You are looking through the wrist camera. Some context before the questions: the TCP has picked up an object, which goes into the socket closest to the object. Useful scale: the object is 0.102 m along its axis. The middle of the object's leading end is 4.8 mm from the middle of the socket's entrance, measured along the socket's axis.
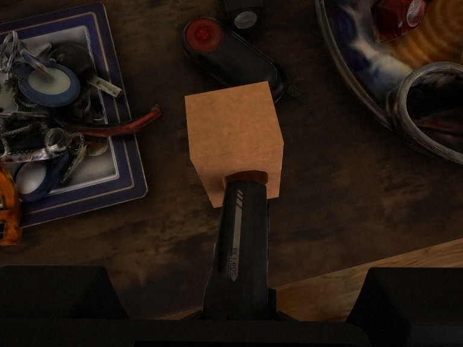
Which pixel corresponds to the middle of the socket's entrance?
[244, 181]

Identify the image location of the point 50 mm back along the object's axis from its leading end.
[241, 268]

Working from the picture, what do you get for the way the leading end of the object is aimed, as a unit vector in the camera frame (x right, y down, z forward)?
[0.08, -0.87, 0.49]

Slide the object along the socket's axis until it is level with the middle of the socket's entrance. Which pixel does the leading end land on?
[244, 181]

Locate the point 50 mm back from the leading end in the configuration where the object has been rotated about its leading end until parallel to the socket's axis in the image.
[260, 268]

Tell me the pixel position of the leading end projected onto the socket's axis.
[245, 188]

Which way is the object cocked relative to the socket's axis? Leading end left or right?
Right

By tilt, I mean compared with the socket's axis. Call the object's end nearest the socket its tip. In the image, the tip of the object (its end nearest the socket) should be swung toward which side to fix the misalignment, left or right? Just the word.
left

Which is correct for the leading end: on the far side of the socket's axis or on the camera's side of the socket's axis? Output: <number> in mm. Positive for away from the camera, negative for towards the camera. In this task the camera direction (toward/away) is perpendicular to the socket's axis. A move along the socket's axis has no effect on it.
-1

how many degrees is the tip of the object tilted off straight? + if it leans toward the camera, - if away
-3.5°

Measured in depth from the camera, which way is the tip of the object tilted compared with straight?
Away from the camera
